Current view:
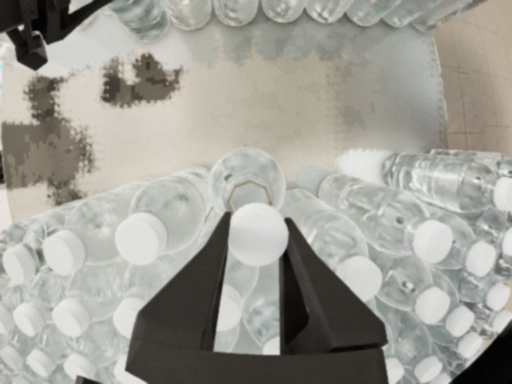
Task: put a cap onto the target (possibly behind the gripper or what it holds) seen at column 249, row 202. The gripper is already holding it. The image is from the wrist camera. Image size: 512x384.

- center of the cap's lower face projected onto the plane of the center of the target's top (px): (255, 227)
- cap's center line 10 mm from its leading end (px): (258, 236)

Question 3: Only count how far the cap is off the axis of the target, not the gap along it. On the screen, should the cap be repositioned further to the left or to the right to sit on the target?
It should be repositioned further to the left.

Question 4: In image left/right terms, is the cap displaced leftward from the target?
No

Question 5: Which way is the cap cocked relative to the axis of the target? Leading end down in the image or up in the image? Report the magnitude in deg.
2 degrees down

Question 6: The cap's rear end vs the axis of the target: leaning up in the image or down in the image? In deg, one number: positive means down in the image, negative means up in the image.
-2
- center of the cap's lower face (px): (256, 230)
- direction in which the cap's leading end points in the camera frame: [-0.07, -0.13, 0.99]

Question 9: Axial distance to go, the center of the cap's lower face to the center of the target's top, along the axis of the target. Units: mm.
Hard to tell when looking along the axis: about 0 to 9 mm. A look from the side would help.

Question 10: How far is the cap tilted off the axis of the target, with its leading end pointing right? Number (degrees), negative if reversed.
-1
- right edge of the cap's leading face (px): (284, 229)

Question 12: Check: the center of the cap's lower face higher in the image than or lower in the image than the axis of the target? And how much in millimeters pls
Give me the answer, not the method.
13.5 mm lower
